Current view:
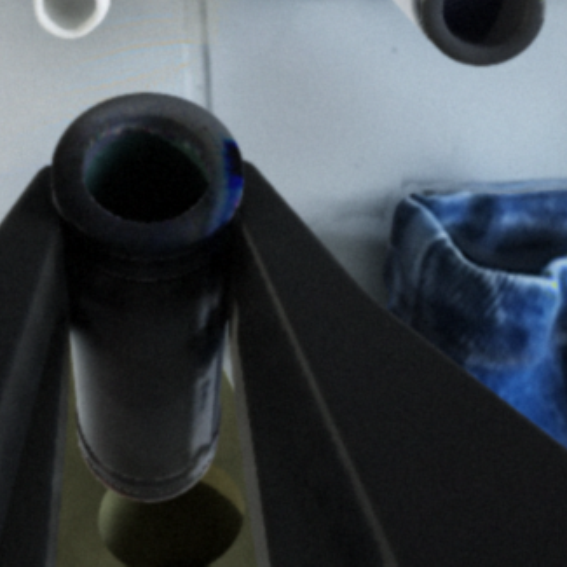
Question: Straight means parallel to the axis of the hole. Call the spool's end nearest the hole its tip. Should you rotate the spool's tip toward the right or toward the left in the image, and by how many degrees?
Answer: Toward the right, 3°
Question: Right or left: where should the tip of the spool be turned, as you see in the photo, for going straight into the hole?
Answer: right
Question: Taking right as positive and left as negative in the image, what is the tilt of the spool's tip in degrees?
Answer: -3°
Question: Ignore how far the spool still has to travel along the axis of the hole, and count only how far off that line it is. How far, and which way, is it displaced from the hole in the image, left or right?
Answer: 1.7 mm left
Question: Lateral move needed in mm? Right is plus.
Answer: 1.7 mm
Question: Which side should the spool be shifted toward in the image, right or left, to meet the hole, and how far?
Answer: Right, 1.7 mm
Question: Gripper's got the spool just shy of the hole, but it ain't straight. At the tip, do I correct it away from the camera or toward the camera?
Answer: Toward
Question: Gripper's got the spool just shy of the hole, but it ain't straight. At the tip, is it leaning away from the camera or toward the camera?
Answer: Away
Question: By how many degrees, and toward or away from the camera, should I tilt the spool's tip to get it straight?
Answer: 28 degrees, toward the camera.
